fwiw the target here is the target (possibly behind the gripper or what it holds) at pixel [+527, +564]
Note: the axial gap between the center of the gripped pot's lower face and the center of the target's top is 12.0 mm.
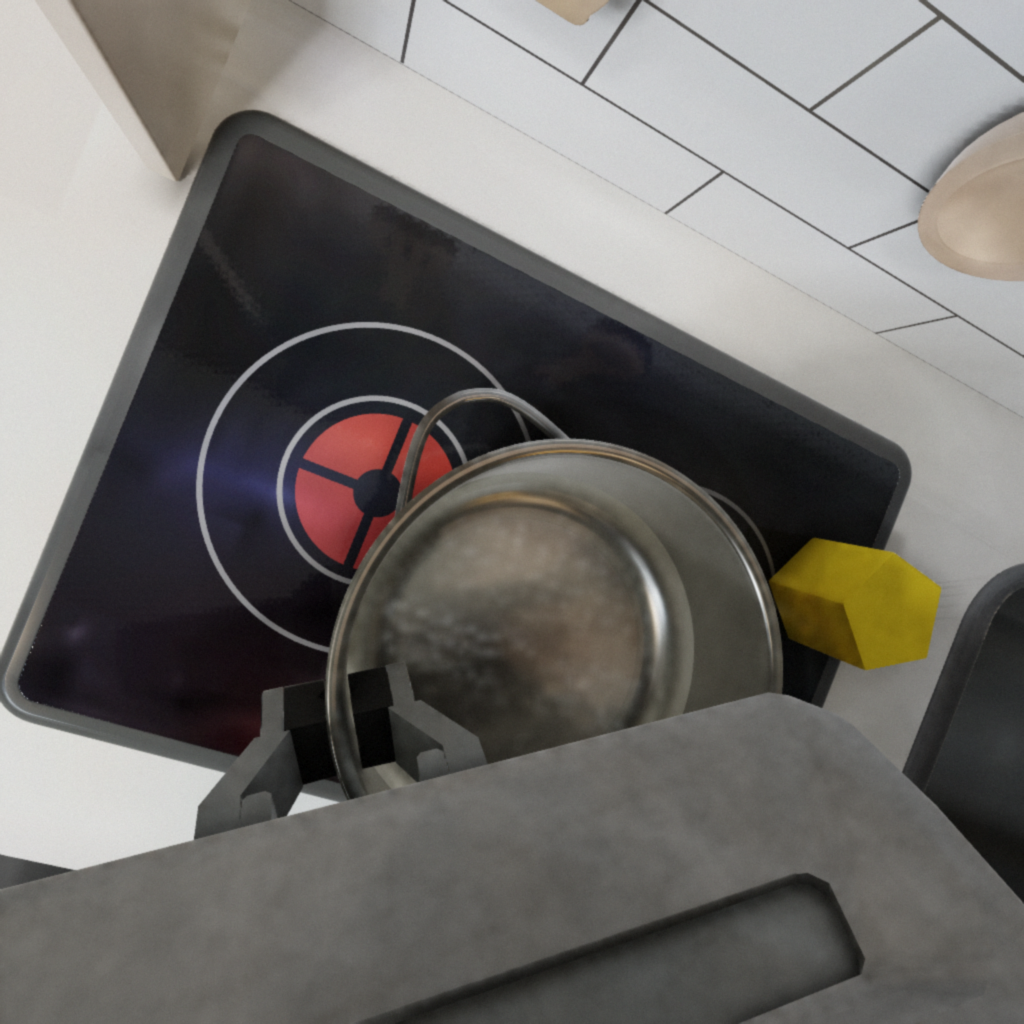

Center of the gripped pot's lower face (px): (518, 646)
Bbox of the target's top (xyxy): [8, 126, 905, 890]
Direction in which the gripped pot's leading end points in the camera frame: [-0.26, 0.04, 0.96]
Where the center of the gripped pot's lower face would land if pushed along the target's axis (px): (509, 636)
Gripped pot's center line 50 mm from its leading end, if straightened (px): (569, 702)

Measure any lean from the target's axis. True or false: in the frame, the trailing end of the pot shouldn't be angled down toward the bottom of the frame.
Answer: False

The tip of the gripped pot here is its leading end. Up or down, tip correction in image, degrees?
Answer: Up 7°

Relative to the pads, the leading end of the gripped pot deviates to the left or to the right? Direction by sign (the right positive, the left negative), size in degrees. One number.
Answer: -1

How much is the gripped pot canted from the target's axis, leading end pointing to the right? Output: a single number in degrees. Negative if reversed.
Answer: -1

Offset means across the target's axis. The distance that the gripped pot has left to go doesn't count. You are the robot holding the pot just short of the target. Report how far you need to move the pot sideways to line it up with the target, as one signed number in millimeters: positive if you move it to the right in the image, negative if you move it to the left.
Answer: +6.3 mm

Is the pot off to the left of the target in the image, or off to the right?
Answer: It's off to the left.

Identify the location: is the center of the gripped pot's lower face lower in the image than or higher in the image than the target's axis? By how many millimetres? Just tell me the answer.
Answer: Lower, 24.7 mm
